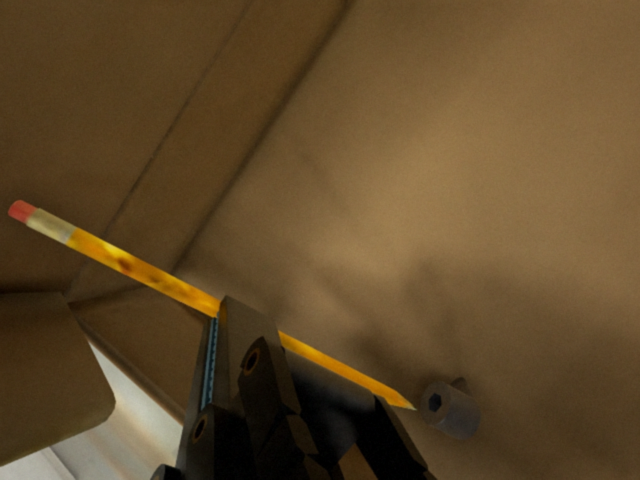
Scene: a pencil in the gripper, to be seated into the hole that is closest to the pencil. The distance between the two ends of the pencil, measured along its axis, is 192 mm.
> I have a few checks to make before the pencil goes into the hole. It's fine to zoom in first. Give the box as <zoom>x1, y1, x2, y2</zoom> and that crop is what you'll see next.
<zoom>360, 360, 460, 460</zoom>
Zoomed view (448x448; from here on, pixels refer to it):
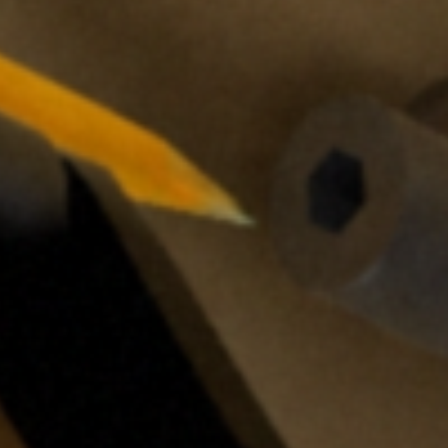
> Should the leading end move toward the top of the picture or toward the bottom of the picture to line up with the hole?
Up
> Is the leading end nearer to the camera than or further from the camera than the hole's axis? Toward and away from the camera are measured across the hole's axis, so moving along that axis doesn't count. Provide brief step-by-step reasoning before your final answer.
Leading end at [256, 223], hole at [335, 190]
Gap along the axis ≈ 4.9 mm
Pushed straight in, it lands at [288, 239]
Its miss has a component of 26.7 px further from the camera
Scale that way ≈ 6.06 px/mm
Offset = 26.7 / 6.06 = 4.4 mm
So: Further
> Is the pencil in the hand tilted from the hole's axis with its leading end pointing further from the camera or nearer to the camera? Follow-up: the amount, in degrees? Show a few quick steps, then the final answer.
If it were straight, the pencil would be seen about 52° from end-on
It's seen about 45° from end-on
Its tail end leans 52 - 45 = 7° nearer to the camera, so its leading end points further from the camera
So: Further, 7°
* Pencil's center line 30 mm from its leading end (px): [65, 127]
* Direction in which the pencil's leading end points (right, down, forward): [0.78, 0.51, 0.37]
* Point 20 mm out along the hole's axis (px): [200, 120]
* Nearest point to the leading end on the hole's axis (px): [302, 173]
